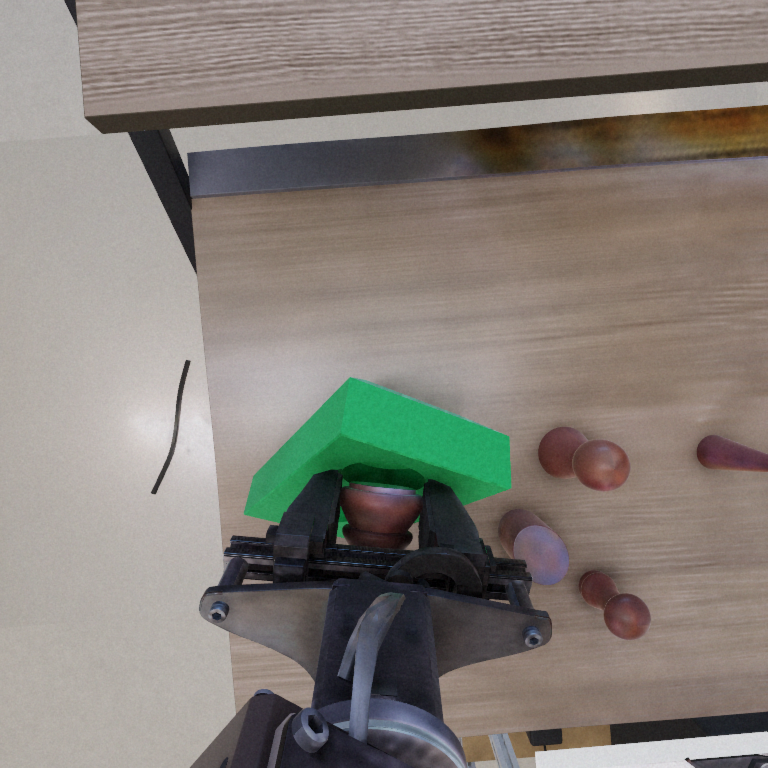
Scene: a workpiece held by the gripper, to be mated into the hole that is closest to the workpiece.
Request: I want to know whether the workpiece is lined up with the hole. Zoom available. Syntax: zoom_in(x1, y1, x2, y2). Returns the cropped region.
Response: zoom_in(300, 380, 490, 570)
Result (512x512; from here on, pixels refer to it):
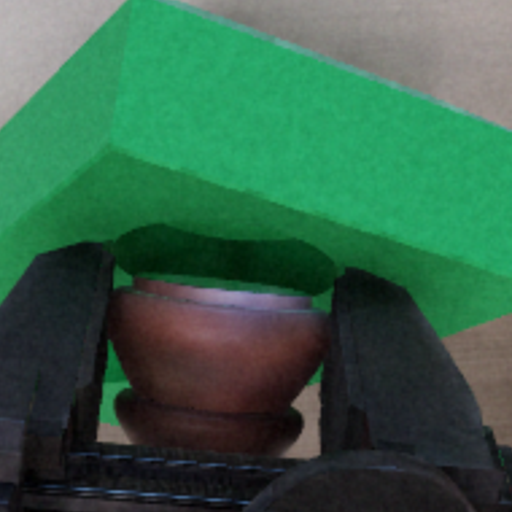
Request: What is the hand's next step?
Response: Tilt the workpiece's tail end 23 degrees closer to the camera, pivoting on its leading end. Move the workpiece 8.3 mm farther from the camera. Then guide it straight in.
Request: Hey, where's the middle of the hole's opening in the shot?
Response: [224, 265]
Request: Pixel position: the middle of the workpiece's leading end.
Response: [223, 284]
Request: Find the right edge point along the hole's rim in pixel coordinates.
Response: [338, 278]
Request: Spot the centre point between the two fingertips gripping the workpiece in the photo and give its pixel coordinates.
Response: [218, 315]
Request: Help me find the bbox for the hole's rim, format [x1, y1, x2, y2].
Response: [111, 220, 338, 304]
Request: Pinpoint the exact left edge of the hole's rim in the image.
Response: [111, 252]
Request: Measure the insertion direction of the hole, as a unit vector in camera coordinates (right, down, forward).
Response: [0.10, -0.85, 0.52]
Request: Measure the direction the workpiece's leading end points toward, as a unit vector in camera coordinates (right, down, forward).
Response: [0.11, -0.98, 0.16]
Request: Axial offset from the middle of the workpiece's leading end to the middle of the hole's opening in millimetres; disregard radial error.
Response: 5.9 mm
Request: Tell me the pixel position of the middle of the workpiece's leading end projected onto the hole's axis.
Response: [220, 301]
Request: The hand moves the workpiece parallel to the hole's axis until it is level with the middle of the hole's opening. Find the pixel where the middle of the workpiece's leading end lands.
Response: [227, 247]
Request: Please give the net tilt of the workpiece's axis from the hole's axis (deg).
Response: 23
